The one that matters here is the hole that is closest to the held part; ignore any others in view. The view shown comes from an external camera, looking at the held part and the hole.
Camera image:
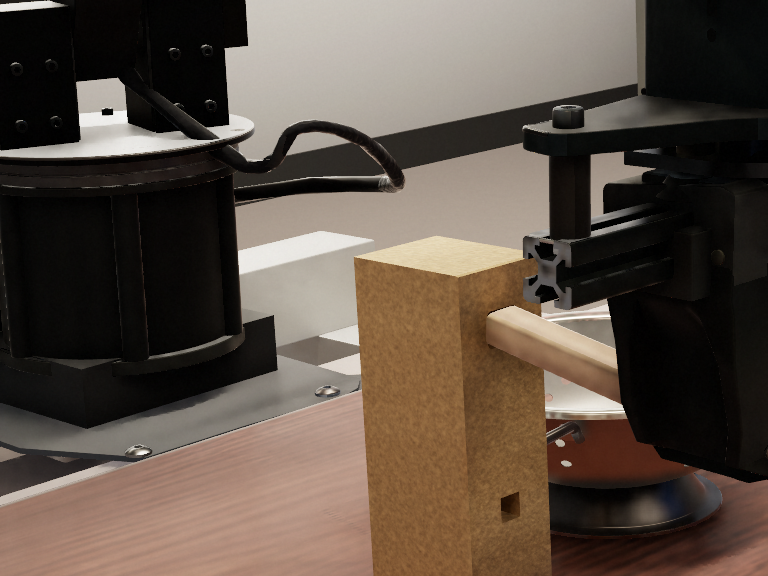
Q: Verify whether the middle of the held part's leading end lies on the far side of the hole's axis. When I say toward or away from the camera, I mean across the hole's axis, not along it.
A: no

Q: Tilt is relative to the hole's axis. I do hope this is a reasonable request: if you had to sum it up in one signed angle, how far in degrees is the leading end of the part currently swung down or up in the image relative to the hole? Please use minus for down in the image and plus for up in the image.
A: +8.7°

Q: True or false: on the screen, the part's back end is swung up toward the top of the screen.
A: False

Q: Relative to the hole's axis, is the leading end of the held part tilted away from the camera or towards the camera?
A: towards

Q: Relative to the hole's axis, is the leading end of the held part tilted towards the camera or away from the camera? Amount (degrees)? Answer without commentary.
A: 2.5 degrees towards

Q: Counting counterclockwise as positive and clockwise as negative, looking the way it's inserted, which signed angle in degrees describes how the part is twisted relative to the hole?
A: 4.7°

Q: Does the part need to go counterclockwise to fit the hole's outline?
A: No
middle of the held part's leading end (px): [498, 323]
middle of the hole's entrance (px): [502, 326]
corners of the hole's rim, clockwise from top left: [486, 312], [516, 303], [518, 340], [488, 350]
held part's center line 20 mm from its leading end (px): [573, 355]
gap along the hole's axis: 0.8 mm
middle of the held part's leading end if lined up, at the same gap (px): [505, 327]
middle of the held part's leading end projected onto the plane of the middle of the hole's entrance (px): [495, 322]
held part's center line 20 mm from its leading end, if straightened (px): [574, 339]
